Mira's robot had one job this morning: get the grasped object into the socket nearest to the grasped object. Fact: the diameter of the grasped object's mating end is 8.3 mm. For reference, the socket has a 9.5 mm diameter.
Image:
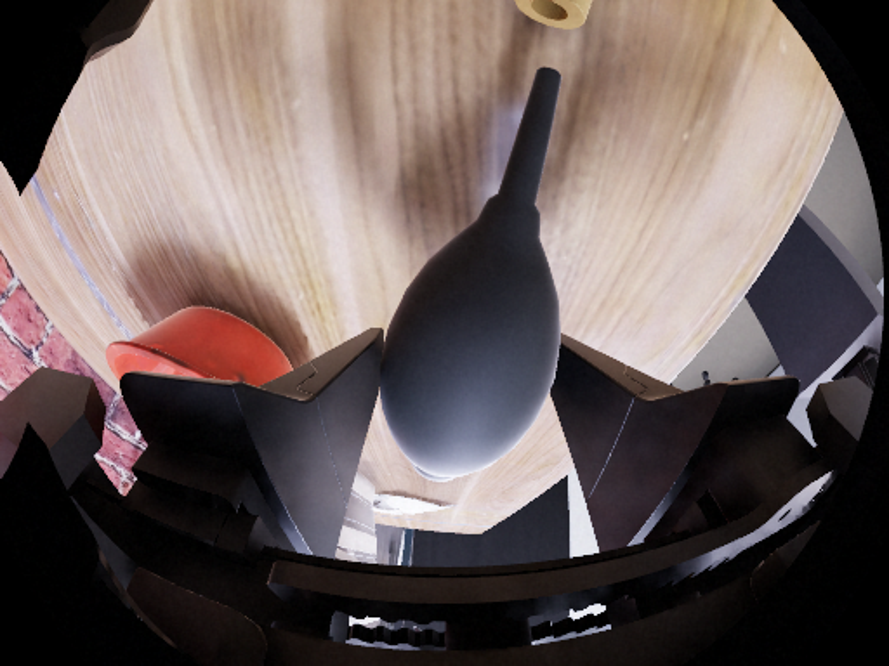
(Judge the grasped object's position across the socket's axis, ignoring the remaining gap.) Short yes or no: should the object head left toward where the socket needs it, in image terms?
Yes
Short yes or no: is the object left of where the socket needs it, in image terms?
No
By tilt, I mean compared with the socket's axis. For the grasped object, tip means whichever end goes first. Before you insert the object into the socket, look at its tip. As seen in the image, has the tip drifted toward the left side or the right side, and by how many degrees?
The left side, 6 degrees
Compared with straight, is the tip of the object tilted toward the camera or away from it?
The tip is tilted 2° toward the camera.
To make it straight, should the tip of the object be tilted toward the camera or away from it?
The tip should be tilted 2° away from the camera.
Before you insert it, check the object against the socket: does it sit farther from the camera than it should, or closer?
Farther
